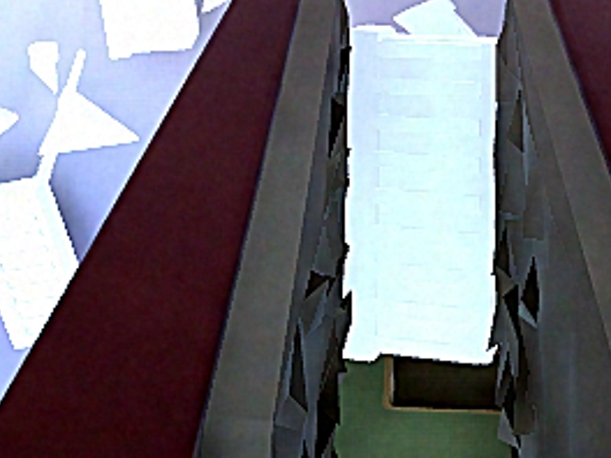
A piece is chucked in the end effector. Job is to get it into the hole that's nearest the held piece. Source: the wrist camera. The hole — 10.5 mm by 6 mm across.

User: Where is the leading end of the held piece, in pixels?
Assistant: (420, 355)

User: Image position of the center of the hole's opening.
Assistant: (463, 380)

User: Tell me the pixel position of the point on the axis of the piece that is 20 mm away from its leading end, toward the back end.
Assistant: (424, 36)

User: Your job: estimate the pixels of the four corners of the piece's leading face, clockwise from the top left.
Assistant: (357, 333), (501, 350), (490, 378), (337, 359)

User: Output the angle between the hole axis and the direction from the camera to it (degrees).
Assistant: 51°

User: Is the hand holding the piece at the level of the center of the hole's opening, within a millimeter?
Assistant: No

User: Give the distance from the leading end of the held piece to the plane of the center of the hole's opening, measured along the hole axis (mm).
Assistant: 8.6 mm

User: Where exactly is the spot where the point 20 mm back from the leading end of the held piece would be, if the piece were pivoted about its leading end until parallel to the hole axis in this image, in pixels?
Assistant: (416, 62)

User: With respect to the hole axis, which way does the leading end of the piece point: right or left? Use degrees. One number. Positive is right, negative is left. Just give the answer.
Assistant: -1

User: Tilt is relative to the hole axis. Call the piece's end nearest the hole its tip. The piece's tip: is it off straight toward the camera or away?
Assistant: Toward, by 19°.

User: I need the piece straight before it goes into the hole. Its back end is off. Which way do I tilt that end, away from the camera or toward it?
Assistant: Toward the camera.

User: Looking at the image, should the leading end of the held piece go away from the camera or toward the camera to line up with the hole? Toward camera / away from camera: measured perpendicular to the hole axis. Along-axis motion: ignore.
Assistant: Away

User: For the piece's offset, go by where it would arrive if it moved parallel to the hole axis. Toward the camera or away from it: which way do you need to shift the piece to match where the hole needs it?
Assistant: Away

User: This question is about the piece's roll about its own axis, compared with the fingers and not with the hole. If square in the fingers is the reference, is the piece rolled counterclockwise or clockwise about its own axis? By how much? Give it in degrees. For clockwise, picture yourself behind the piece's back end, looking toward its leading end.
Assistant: Clockwise, 12°

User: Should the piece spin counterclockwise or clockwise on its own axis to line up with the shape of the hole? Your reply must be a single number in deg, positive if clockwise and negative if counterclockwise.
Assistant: -11

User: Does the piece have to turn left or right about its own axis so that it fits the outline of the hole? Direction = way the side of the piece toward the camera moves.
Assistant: Right

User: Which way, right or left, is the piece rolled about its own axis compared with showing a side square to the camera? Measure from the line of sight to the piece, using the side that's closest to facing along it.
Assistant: Left

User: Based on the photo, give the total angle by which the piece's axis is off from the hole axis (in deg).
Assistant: 19°
